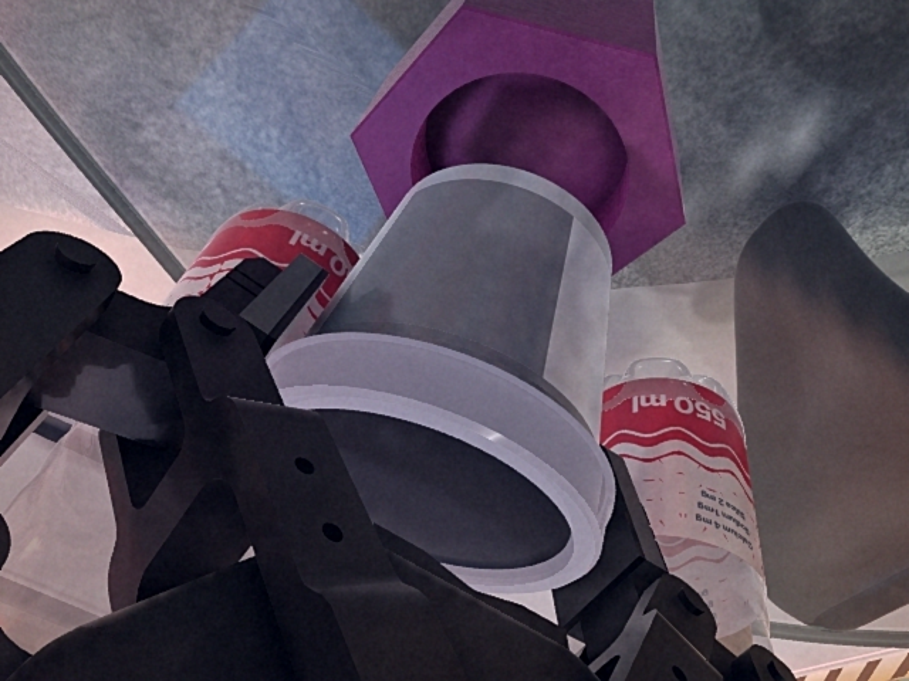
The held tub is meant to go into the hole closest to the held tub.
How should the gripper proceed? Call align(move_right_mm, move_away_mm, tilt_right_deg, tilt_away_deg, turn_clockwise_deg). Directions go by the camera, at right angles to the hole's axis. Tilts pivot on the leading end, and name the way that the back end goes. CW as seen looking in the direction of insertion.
align(-0.3, 4.7, 5, -11, 0)
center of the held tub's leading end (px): (501, 250)
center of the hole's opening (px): (517, 180)
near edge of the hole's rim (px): (541, 75)
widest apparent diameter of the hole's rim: 219 px
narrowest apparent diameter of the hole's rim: 195 px
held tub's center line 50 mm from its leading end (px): (439, 423)
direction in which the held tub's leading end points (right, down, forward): [0.28, -0.75, 0.60]
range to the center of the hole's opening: 21.5 cm
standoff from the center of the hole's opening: 41.7 mm
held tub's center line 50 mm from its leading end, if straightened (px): (466, 400)
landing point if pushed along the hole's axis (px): (521, 166)
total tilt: 12°
